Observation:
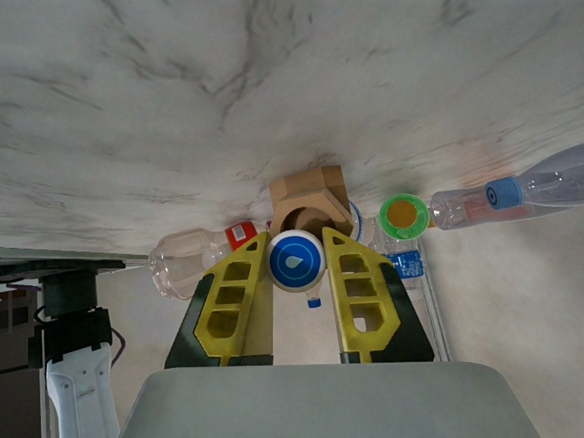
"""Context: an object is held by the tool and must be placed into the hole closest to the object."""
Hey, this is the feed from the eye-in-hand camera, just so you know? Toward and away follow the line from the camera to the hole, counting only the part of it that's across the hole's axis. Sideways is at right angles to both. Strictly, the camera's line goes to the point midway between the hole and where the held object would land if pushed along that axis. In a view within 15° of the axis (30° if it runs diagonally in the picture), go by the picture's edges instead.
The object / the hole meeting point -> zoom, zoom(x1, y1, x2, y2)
zoom(240, 190, 370, 320)
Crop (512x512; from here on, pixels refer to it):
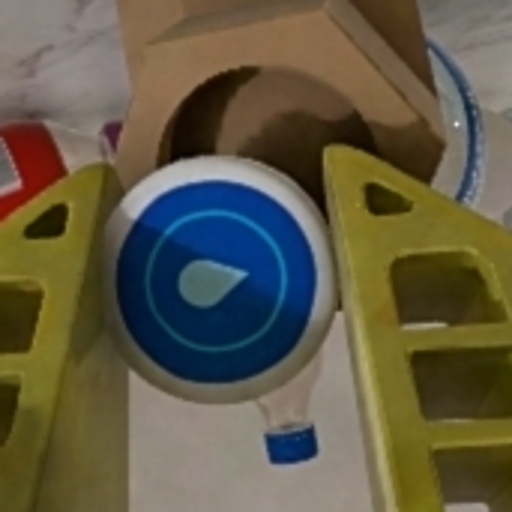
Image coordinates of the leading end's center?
(221, 269)
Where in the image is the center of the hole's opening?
(266, 176)
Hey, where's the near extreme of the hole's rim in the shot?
(311, 74)
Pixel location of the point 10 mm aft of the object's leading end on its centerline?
(217, 276)
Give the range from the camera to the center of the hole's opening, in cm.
13.9 cm
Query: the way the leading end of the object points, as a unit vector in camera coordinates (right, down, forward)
[0.07, 0.07, 0.99]
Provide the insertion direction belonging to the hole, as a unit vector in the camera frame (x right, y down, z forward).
[0.19, -0.23, 0.95]
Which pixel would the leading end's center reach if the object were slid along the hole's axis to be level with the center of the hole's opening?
(233, 242)
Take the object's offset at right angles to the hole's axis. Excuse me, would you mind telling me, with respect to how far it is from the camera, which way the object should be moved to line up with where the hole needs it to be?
Nearer the camera
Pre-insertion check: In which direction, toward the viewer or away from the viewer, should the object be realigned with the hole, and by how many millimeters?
Toward the viewer, 11.5 mm
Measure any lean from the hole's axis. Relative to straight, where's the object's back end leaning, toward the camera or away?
It's leaning toward the camera.
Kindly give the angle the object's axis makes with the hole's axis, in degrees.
19
